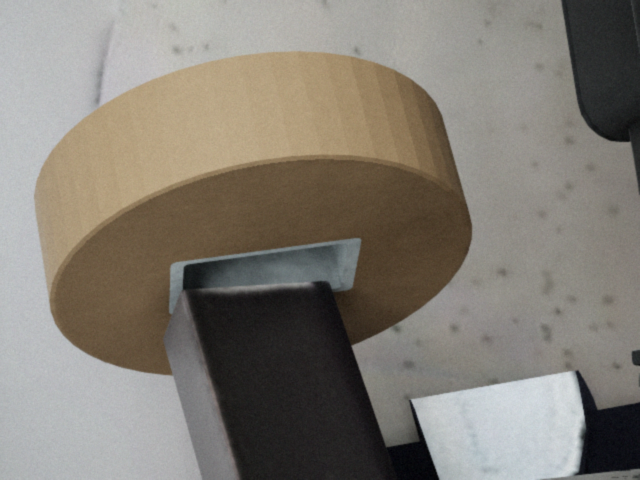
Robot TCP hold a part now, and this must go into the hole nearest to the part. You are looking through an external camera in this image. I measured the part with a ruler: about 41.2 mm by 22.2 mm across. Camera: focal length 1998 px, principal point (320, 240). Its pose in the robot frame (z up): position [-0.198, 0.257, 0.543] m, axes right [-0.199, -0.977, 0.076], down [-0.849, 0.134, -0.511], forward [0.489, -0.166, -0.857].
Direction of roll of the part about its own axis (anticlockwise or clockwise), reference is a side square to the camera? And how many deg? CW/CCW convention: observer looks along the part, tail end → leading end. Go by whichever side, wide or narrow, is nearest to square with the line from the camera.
24° clockwise

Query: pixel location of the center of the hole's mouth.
(264, 276)

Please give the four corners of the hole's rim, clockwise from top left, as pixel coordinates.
(183, 264), (348, 242), (340, 287), (181, 309)

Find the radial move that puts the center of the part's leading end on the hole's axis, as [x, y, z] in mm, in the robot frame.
[0.0, -5.2, 8.7]

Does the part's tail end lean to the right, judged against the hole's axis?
Yes

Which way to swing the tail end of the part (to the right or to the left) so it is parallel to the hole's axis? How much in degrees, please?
5° left

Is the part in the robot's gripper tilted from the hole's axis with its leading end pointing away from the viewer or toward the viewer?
Away

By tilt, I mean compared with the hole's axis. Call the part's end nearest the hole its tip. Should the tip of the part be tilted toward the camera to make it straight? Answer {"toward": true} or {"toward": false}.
{"toward": true}

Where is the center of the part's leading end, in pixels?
(245, 308)

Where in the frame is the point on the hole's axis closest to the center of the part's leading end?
(266, 289)

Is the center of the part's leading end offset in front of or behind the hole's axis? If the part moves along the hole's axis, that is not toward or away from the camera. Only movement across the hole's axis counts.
Behind

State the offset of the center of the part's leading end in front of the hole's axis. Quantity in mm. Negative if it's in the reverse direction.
-8

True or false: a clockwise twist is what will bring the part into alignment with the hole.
False

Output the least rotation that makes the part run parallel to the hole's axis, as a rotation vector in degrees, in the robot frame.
[0, -6, -4]

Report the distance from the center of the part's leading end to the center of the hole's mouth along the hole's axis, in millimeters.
4

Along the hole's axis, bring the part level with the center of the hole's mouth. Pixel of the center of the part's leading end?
(242, 295)

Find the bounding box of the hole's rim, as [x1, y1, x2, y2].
[181, 242, 348, 309]

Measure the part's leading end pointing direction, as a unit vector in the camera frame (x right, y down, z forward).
[-0.27, -0.78, 0.56]

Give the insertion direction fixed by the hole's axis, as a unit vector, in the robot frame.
[1.00, 0.00, 0.00]
